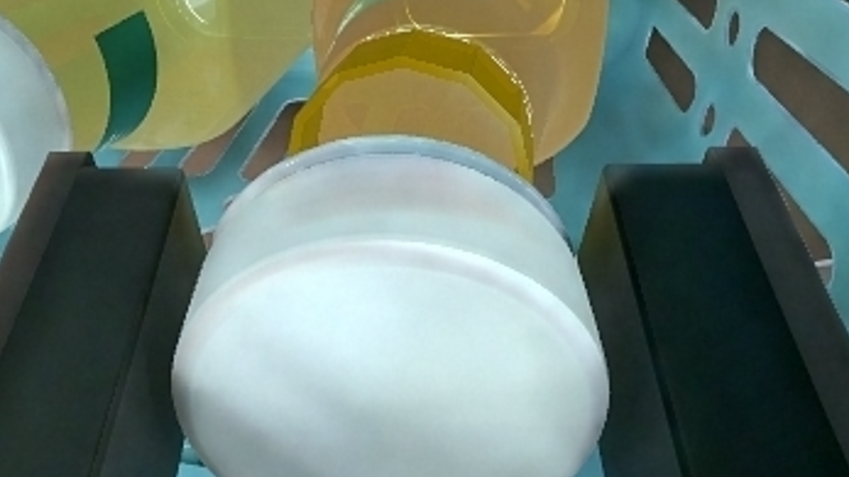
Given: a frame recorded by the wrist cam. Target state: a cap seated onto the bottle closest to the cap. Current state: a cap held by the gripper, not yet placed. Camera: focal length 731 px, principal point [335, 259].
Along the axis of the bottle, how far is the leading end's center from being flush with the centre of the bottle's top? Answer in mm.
25 mm

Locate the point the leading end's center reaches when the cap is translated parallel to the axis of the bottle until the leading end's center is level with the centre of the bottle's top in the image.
[420, 192]

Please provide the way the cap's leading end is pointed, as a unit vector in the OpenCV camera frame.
[0.07, -0.59, 0.80]

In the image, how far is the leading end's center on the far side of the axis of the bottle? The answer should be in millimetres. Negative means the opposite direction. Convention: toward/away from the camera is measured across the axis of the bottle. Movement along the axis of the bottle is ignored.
1

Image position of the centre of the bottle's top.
[403, 180]

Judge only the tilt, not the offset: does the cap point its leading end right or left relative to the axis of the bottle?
left

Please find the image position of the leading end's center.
[387, 299]

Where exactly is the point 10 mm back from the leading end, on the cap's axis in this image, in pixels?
[386, 366]
